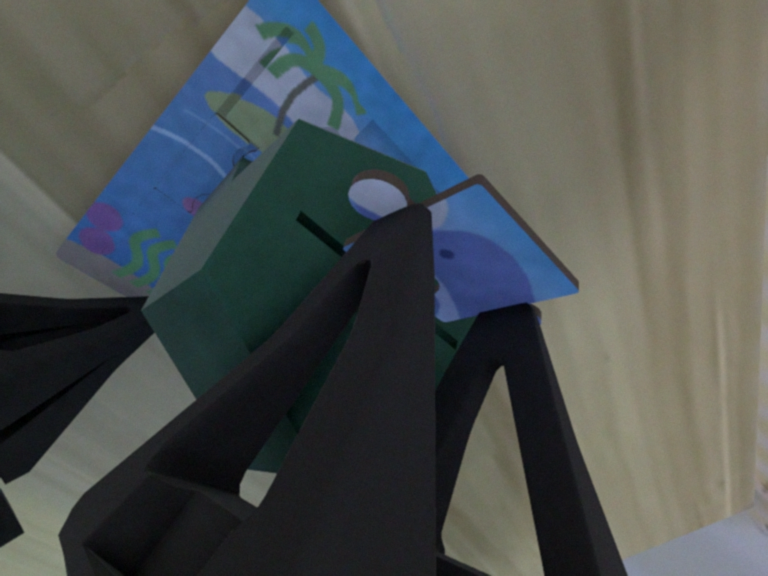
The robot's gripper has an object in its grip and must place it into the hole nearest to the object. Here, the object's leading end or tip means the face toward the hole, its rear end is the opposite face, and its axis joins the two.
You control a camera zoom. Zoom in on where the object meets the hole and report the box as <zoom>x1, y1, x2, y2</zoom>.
<zoom>120, 100, 550, 530</zoom>
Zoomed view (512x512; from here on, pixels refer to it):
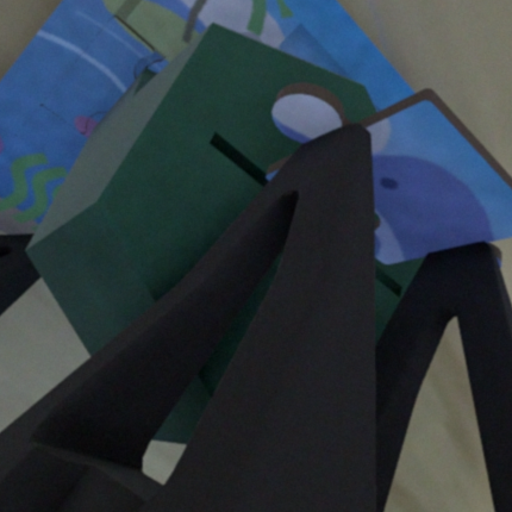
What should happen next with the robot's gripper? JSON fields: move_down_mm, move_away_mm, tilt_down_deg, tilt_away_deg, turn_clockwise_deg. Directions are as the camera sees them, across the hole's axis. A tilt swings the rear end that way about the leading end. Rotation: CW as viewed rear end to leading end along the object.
{"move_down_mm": 0.2, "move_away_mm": 3.2, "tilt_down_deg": 0, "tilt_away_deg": 0, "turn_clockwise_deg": 4}
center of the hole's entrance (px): (319, 225)
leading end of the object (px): (331, 220)
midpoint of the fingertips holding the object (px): (406, 196)
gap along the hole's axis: 7.1 mm
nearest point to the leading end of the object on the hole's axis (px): (340, 217)
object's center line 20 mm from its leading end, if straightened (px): (403, 195)
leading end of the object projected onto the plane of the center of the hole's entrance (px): (310, 227)
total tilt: 0.4°
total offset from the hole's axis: 3.2 mm
